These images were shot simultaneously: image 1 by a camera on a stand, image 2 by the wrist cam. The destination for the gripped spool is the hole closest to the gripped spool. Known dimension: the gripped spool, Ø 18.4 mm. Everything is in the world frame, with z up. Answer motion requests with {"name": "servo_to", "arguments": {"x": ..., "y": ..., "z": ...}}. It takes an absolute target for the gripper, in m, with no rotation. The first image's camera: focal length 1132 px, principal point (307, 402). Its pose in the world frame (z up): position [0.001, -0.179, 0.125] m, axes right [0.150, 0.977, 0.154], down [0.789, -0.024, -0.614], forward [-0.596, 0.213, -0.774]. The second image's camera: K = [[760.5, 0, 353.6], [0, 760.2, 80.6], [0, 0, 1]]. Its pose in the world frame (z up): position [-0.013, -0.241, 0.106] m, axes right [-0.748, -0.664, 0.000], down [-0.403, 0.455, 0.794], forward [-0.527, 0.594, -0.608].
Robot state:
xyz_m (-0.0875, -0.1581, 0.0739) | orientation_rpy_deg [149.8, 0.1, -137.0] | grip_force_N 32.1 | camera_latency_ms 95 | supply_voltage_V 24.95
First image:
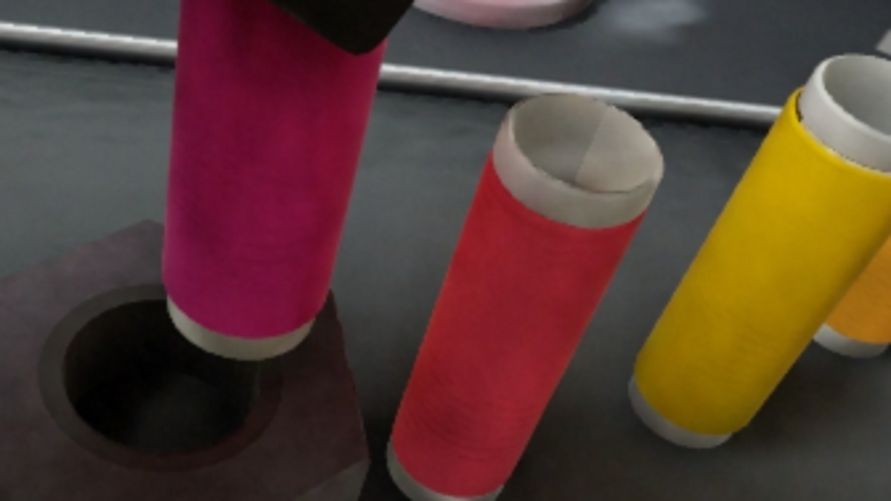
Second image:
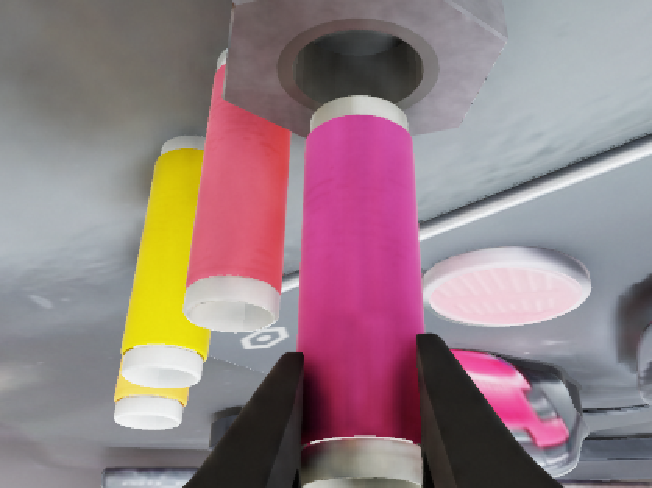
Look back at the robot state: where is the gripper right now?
(-0.0875, -0.1581, 0.0739)
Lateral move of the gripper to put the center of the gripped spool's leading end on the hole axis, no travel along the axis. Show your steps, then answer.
Now at (-0.0875, -0.1581, 0.0739)
Move by (0.0088, -0.0095, 0.0000)
x: -0.0875 + 0.0088 = -0.0787
y: -0.1581 - 0.0095 = -0.1676
z: 0.0739 + 0.0000 = 0.0739
So: {"name": "servo_to", "arguments": {"x": -0.0787, "y": -0.1676, "z": 0.0739}}
